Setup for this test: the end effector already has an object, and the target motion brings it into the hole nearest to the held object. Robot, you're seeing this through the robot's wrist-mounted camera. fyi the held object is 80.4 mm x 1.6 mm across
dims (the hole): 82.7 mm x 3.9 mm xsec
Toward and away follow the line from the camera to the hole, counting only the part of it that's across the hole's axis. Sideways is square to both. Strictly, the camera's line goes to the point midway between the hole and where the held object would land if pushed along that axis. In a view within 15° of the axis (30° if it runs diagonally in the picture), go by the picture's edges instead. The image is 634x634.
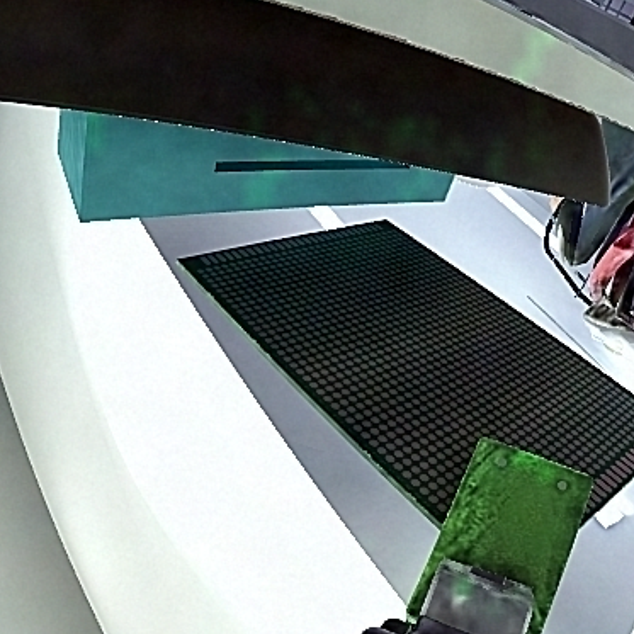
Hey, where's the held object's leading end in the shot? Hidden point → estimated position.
[292, 238]

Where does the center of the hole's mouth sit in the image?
[321, 165]

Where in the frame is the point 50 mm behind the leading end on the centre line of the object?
[402, 326]

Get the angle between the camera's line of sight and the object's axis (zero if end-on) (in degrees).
48°

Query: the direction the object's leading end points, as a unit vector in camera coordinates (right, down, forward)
[-0.66, -0.52, 0.54]

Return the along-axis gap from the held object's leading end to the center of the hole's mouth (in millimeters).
35.8 mm

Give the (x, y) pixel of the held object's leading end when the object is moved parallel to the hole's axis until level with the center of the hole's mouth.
[248, 180]

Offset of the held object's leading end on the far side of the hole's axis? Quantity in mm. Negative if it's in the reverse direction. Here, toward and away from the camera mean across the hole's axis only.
-16.5

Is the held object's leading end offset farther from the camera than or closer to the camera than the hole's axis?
closer

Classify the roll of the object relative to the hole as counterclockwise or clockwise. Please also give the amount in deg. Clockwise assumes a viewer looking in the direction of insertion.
0°

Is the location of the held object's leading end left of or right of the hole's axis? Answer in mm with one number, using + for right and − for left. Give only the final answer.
-23.1
